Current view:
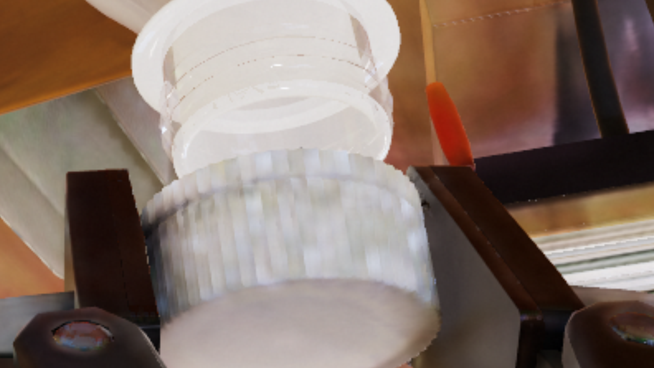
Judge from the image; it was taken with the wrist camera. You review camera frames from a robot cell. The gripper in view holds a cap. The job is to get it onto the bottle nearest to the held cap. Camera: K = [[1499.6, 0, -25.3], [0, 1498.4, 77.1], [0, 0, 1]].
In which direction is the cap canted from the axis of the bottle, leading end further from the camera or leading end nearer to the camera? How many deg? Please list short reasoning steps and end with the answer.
If it were straight, the cap would be seen about 60° from end-on
It's seen about 62° from end-on
Its rear end leans 62 - 60 = 2° further from the camera, so its leading end points nearer to the camera
So: 2° nearer
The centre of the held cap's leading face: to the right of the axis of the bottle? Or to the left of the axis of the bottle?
Left
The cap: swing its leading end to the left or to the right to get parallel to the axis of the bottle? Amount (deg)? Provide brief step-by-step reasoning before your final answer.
Leading end at (275, 218)
10 mm back along its center line: (288, 301)
If it were straight, that would be at (288, 300)
The difference has a component of 0.3 px to the left
At about 9.71 px/mm, that's 0.3 / 9.71 = 0.0 mm
Its rear end leans asin(0.0 / 10) = 0° that way
So: 0°
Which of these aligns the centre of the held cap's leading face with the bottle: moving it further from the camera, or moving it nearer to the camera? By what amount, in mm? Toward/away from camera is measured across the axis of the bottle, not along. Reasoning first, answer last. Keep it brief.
Leading end at (275, 218), bottle at (281, 153)
Gap along the axis ≈ 11.4 mm
Pushed straight on, it lands at (261, 131)
Its miss has a component of 24.8 px nearer to the camera
Scale that way ≈ 4.76 px/mm
Offset = 24.8 / 4.76 = 5.2 mm
So: 5.2 mm further
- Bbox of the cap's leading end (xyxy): [135, 144, 419, 281]
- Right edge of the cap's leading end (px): (419, 198)
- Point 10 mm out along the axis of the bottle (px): (294, 228)
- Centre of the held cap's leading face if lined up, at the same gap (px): (296, 239)
